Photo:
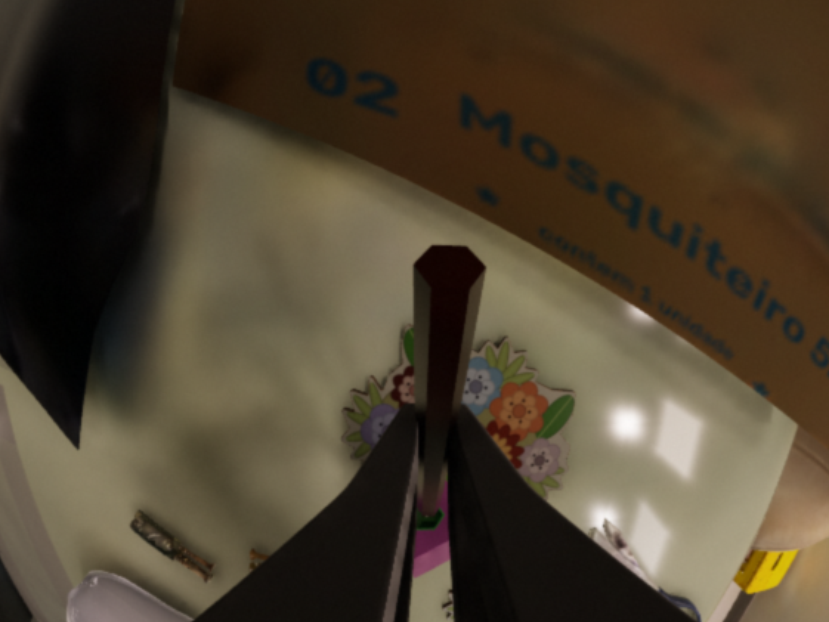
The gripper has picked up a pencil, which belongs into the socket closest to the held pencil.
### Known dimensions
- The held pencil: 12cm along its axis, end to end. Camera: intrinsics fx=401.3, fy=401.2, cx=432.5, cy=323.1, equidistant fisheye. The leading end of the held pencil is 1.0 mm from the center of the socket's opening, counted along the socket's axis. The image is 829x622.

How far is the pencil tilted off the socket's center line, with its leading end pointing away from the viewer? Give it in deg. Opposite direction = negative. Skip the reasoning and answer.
9
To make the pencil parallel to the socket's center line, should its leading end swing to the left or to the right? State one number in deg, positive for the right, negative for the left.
3
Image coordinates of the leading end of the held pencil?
(427, 515)
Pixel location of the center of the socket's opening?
(426, 515)
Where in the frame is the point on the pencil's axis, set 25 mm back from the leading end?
(428, 499)
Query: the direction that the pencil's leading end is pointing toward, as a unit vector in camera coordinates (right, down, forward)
[-0.03, 0.63, 0.78]
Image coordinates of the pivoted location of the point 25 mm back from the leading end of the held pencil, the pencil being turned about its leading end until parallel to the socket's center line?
(422, 488)
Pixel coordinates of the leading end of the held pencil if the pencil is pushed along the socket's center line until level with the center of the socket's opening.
(427, 516)
